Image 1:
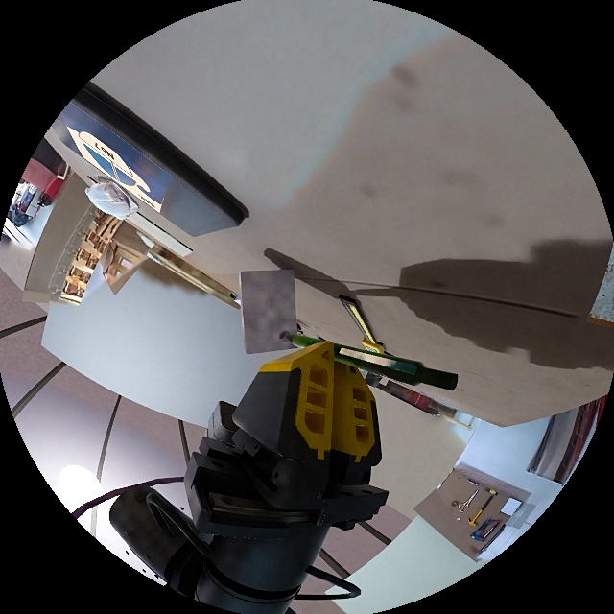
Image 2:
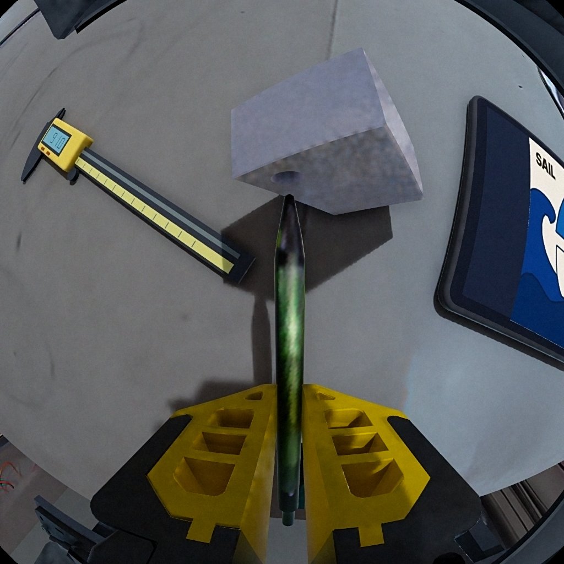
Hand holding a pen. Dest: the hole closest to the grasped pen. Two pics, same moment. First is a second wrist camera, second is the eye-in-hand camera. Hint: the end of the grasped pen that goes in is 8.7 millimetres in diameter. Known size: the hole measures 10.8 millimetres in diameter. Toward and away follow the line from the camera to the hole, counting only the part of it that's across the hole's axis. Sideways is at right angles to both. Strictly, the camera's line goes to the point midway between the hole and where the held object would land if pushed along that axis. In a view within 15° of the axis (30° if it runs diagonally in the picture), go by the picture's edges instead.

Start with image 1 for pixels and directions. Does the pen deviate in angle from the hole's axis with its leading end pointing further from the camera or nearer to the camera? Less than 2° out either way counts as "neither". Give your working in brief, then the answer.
Leading end at [286, 336]
50 mm back along its center line: [314, 345]
If it were straight, that would be at [307, 348]
The difference has a component of 4.7 px further from the camera
At about 1.35 px/mm, that's 4.7 / 1.35 = 3.5 mm
Its back end leans asin(3.5 / 50) = 4° that way, so its leading end points nearer to the camera
Answer: Nearer

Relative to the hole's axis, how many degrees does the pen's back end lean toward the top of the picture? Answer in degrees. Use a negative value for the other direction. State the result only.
5
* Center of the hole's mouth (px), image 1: [285, 336]
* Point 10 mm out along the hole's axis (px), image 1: [288, 338]
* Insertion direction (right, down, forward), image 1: [-0.36, -0.03, 0.93]
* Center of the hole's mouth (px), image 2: [287, 177]
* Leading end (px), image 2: [289, 193]
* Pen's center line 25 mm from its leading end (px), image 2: [289, 272]
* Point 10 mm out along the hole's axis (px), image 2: [290, 207]
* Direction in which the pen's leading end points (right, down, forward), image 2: [-0.01, -1.00, -0.09]
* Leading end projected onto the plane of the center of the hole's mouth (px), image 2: [287, 178]
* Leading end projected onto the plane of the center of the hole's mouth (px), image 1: [285, 335]
